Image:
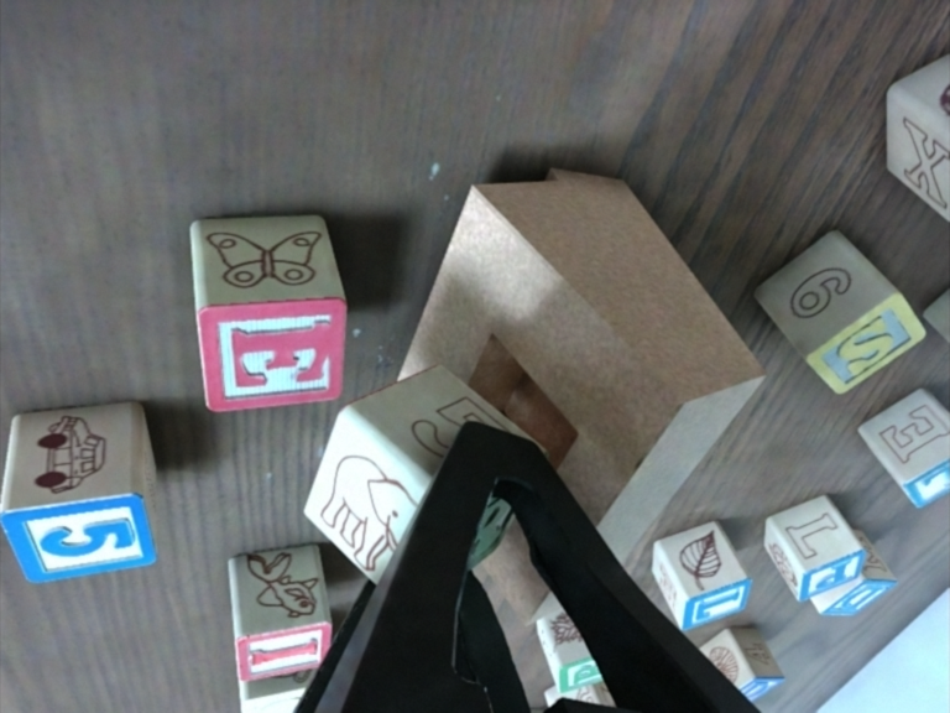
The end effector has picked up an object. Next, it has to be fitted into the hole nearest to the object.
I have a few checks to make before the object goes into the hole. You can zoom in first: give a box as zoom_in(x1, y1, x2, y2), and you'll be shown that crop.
zoom_in(290, 280, 660, 650)
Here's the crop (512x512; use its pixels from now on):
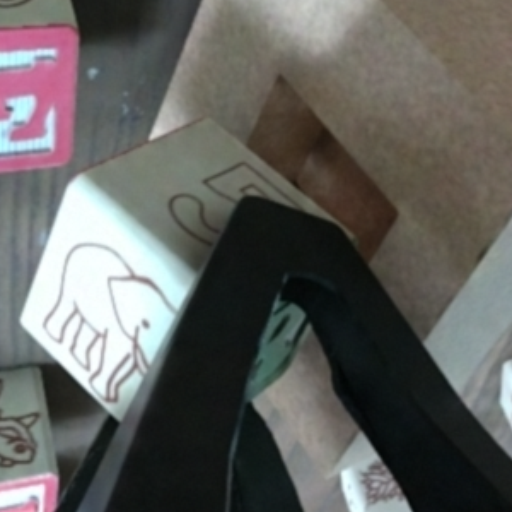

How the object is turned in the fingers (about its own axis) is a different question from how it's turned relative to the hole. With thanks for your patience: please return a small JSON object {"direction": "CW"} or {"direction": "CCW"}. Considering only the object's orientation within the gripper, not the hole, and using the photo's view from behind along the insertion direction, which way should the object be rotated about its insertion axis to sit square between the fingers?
{"direction": "CW"}

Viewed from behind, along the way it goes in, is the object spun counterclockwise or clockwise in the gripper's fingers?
counterclockwise

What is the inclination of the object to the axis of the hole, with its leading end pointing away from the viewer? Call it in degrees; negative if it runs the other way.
+12

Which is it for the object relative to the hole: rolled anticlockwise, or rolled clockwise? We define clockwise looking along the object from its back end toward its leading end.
anticlockwise

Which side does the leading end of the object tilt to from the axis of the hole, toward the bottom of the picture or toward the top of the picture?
up

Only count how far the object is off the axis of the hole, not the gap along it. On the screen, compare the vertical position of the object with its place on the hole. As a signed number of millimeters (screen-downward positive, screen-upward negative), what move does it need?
-3.0 mm

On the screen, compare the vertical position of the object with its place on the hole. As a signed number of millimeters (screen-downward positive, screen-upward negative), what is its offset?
+3.0 mm
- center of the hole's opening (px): (300, 207)
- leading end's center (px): (250, 244)
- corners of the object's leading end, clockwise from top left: (211, 112), (364, 236), (287, 372), (152, 251)
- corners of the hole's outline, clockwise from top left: (279, 71), (400, 212), (321, 341), (218, 203)
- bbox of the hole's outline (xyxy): [218, 71, 400, 341]
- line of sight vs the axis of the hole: 51°
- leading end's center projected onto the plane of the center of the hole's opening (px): (304, 226)
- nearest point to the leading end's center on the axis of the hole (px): (245, 224)
